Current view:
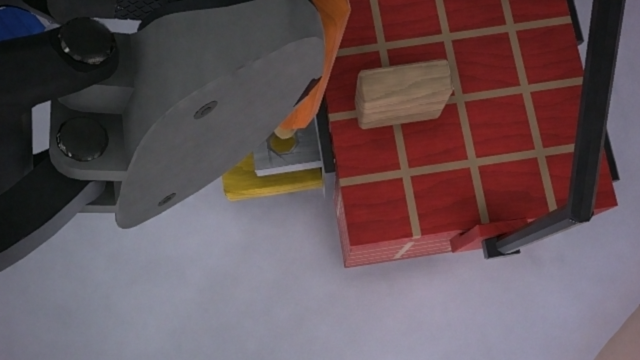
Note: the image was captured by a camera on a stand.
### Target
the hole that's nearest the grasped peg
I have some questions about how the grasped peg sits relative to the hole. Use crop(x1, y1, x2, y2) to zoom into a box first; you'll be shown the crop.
crop(210, 80, 310, 180)
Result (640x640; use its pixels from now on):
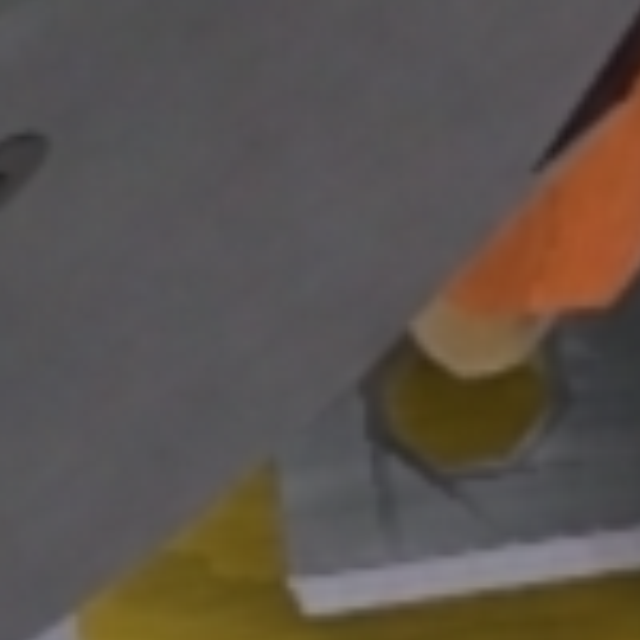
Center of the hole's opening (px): (462, 382)
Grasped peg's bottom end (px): (468, 342)
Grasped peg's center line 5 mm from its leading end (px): (481, 289)
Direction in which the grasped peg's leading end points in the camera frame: [-0.16, 0.37, 0.91]
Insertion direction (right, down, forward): [0.01, 0.22, 0.98]
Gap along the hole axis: 11.2 mm
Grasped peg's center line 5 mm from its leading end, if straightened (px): (461, 307)
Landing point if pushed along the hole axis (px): (483, 413)
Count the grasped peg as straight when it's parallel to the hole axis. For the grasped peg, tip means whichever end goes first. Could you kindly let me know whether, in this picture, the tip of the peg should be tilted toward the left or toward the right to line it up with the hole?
The tip should be tilted toward the right.
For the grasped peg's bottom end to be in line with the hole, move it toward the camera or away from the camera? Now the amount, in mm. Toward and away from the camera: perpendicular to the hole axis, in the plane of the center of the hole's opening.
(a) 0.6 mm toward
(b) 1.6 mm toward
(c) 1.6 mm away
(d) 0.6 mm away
c
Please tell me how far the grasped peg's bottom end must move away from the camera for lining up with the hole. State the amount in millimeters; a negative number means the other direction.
1.6
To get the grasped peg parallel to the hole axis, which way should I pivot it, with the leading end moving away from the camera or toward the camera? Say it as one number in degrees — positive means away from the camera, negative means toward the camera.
7
